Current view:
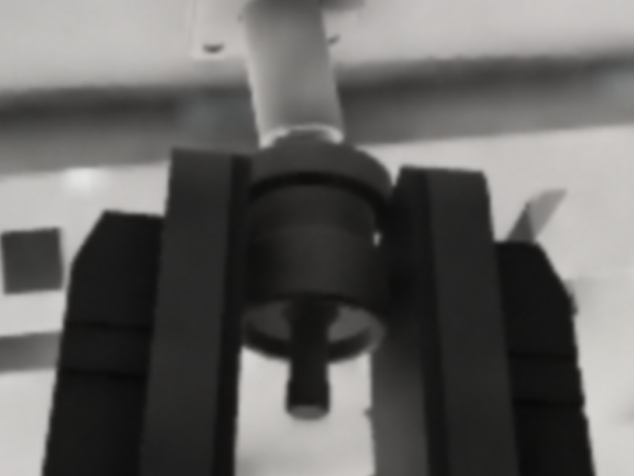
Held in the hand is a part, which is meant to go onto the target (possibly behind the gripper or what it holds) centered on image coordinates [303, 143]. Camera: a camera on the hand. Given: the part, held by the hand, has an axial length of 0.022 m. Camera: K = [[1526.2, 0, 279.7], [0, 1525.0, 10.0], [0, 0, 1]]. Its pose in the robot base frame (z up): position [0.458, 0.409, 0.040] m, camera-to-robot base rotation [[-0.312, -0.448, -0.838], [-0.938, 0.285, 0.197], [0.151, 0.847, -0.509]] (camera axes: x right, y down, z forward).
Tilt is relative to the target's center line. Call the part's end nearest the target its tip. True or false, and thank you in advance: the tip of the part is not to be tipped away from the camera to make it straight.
True
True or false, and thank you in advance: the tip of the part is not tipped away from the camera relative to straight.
False
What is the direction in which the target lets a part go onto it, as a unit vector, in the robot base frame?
[0.00, 0.00, -1.00]
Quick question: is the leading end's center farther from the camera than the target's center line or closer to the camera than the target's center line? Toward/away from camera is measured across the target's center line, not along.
Closer
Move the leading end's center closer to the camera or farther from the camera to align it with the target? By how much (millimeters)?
Farther, 6.9 mm
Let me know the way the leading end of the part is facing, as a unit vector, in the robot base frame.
[-0.16, -0.13, -0.98]
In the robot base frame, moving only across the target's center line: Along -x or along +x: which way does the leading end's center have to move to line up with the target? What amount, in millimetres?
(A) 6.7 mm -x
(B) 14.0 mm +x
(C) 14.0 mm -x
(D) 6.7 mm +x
A
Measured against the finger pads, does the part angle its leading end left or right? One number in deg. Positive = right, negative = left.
0
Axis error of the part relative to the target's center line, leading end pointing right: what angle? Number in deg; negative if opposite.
10
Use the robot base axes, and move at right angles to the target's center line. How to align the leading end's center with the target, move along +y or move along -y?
+y
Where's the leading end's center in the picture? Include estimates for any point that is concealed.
x=311, y=181
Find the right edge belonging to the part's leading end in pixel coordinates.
x=393, y=178
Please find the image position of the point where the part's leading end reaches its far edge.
x=317, y=221
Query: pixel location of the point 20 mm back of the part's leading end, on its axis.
x=308, y=388
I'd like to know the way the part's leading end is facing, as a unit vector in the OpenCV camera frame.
[0.03, -0.79, 0.61]
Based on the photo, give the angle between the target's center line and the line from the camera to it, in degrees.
64°
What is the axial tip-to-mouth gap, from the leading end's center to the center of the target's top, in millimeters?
7.2 mm
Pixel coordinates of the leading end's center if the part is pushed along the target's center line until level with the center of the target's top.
x=299, y=111
